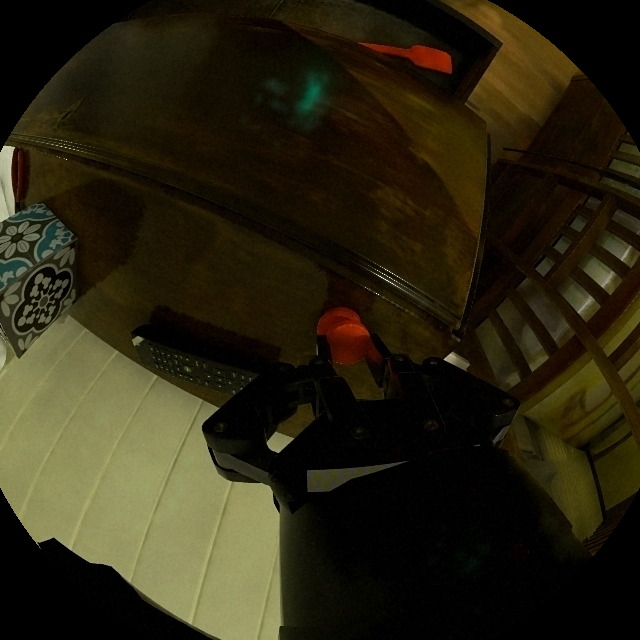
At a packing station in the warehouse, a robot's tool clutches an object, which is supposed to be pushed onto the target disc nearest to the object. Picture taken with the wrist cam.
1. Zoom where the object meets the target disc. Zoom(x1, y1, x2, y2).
zoom(290, 270, 400, 380)
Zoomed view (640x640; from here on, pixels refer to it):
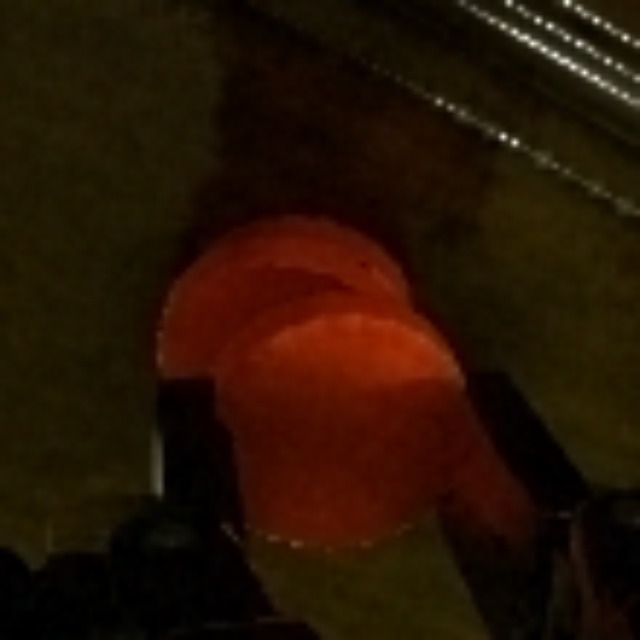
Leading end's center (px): [331, 409]
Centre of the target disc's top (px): [278, 364]
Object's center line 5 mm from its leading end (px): [337, 430]
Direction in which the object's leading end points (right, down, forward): [-0.05, -0.43, 0.90]
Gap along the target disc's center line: 1.41 cm
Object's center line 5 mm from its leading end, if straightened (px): [329, 437]
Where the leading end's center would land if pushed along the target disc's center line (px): [336, 336]

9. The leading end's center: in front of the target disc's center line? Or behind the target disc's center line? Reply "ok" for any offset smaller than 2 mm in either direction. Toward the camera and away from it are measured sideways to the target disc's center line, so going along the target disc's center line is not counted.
In front

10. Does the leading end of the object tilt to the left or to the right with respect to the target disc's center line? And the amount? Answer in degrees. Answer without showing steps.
Left, 10°

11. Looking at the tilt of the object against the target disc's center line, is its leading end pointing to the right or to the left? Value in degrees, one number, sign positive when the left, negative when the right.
10

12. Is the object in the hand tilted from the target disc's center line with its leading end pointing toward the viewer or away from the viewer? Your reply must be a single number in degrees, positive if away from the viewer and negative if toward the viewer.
12

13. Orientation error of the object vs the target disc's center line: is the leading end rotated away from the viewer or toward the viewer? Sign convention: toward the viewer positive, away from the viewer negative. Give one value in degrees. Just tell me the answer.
-12
